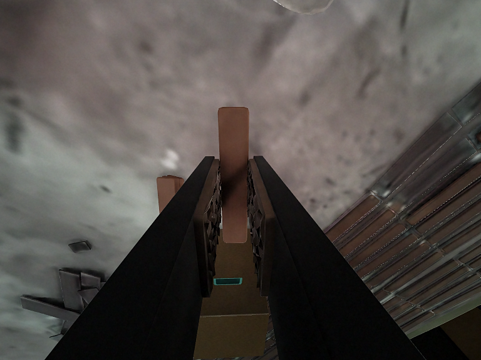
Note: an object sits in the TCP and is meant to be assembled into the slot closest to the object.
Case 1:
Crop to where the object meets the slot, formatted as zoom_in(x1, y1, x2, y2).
zoom_in(160, 150, 330, 320)
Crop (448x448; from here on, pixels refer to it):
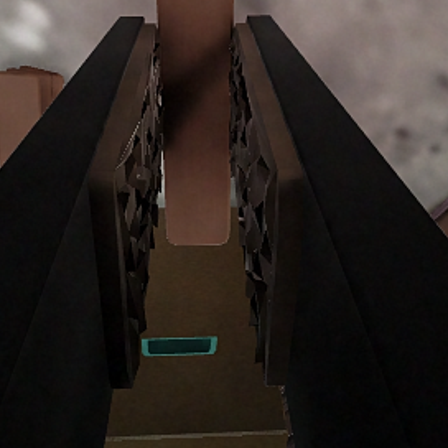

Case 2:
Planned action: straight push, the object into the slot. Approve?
Not yet. Swing the object's rear end 3.9 deg to the near side, pivoting on its leading end. Roll it 2.2 deg counterclockwise, as seen from its rear end. Move the object 4.0 mm left and 2.3 mm to the far side. Then push it straight in.

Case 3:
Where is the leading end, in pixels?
(198, 245)

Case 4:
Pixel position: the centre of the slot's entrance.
(179, 346)

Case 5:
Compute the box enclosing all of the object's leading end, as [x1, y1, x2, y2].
[167, 243, 227, 247]

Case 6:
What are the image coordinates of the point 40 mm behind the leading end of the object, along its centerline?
(195, 51)

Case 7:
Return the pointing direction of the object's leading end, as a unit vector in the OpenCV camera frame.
[0.00, 0.93, 0.37]

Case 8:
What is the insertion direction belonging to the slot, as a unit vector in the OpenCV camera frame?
[-0.02, 0.90, 0.43]

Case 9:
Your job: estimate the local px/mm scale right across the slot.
4.4

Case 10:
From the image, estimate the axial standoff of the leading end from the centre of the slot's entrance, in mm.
33.0 mm

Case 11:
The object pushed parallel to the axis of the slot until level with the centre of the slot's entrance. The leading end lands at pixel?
(197, 355)
